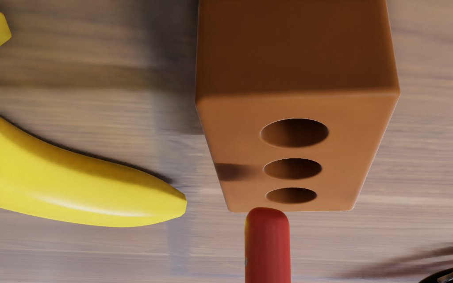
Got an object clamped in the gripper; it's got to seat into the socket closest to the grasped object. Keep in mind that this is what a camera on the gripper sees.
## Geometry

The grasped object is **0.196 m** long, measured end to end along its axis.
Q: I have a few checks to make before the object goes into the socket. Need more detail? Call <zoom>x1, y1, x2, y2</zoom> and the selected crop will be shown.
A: <zoom>150, 70, 360, 280</zoom>
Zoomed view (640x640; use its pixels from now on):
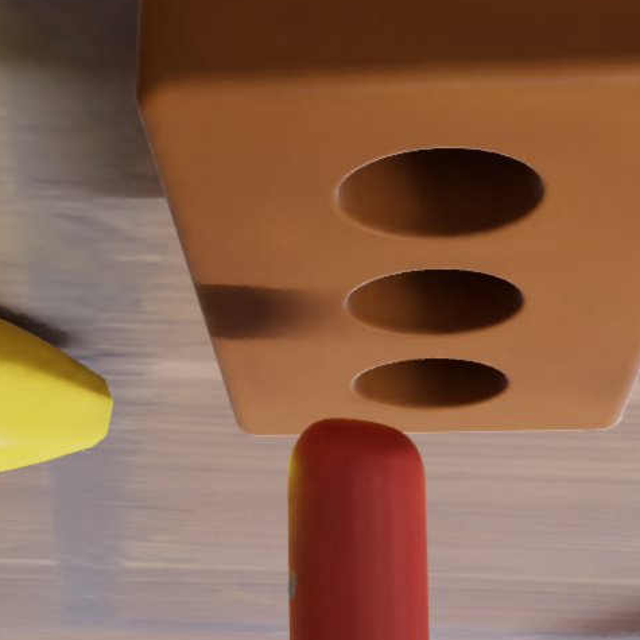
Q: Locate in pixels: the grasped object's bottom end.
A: (355, 425)
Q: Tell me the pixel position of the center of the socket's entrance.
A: (433, 304)
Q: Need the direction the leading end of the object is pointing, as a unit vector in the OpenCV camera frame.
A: [0.10, -0.89, 0.44]
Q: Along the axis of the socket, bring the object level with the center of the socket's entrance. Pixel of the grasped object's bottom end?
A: (352, 310)
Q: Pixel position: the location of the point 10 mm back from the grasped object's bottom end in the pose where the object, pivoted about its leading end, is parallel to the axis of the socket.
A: (357, 513)
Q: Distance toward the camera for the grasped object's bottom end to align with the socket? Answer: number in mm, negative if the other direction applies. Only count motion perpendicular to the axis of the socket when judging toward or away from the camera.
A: +1.1
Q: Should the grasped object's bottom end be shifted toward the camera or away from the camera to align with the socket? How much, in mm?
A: 1.1 mm toward
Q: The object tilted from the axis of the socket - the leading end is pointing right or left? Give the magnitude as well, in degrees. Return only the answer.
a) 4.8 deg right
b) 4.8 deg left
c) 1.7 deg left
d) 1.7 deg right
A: a
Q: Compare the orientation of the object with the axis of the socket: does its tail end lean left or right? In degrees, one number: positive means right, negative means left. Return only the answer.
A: -4.8
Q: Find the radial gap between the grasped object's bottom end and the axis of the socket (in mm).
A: 9.3
